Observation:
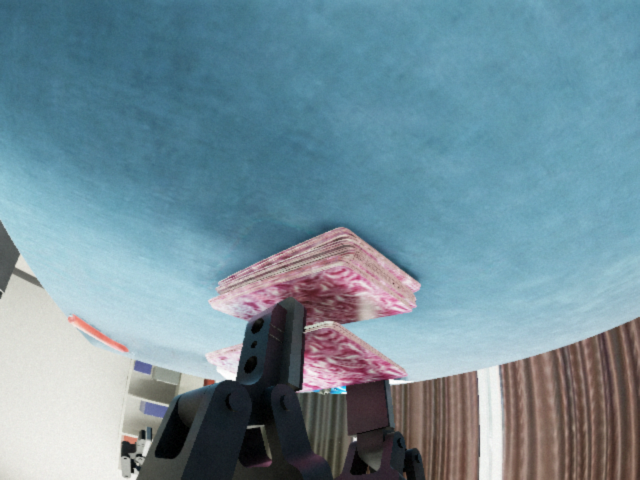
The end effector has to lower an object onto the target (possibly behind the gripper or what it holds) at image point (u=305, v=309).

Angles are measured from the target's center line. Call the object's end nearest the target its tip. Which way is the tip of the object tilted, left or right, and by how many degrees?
Right, 5.2 degrees
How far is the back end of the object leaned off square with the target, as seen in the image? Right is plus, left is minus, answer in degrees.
-5.2°
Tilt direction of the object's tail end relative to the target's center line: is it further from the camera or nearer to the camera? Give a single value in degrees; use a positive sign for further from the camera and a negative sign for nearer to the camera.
-10.7
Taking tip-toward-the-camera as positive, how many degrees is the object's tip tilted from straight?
-10.7 degrees
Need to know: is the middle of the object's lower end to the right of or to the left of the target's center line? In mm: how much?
right, 0.4 mm
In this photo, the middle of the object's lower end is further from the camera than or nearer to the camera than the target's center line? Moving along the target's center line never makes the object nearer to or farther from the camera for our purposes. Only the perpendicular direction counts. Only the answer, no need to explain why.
further
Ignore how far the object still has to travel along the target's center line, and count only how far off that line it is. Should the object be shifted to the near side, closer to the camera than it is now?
Yes
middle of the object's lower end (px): (301, 364)
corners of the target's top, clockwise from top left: (206, 305), (342, 260), (415, 309), (285, 334)
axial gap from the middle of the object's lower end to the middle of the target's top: 25.2 mm
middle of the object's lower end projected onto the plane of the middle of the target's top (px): (305, 315)
